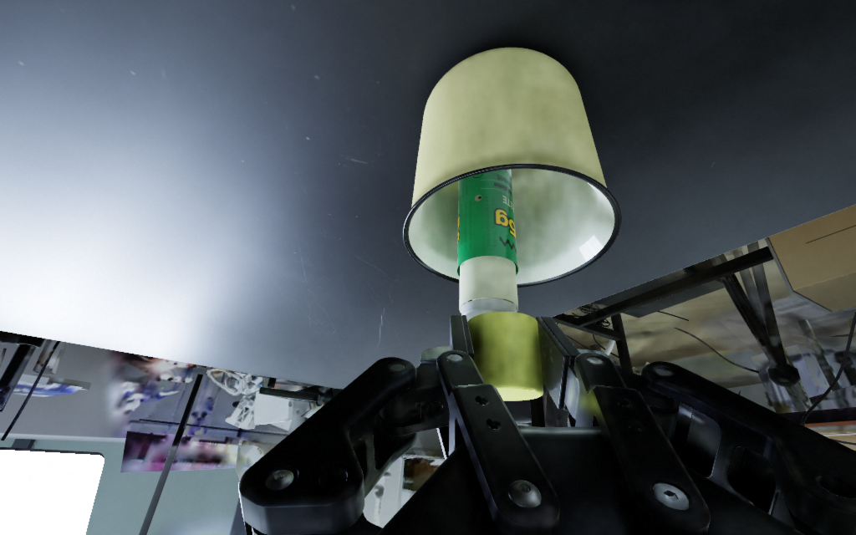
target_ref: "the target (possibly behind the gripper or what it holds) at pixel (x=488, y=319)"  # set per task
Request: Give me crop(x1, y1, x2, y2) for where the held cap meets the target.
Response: crop(430, 280, 570, 420)
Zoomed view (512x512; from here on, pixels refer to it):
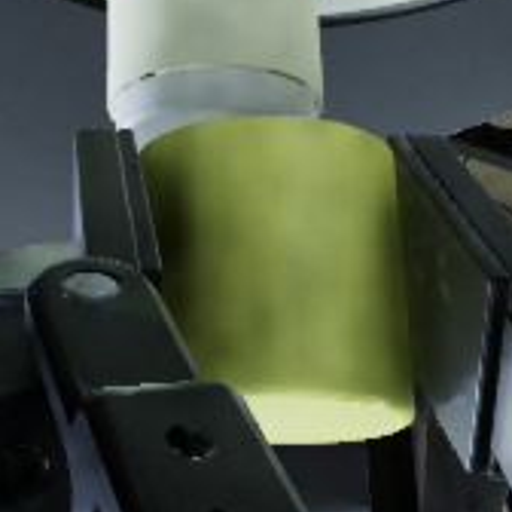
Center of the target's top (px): (215, 146)
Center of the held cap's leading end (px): (262, 162)
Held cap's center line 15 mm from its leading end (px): (268, 287)
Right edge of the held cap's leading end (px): (393, 160)
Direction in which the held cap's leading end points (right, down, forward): [0.05, -0.88, 0.47]
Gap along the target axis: 4.2 mm
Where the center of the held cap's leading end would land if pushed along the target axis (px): (261, 129)
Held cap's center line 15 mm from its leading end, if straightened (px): (267, 286)

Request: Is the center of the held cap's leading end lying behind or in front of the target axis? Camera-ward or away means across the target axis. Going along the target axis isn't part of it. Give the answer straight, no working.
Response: In front

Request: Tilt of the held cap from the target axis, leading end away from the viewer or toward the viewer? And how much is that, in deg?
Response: 1° toward
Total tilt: 1°
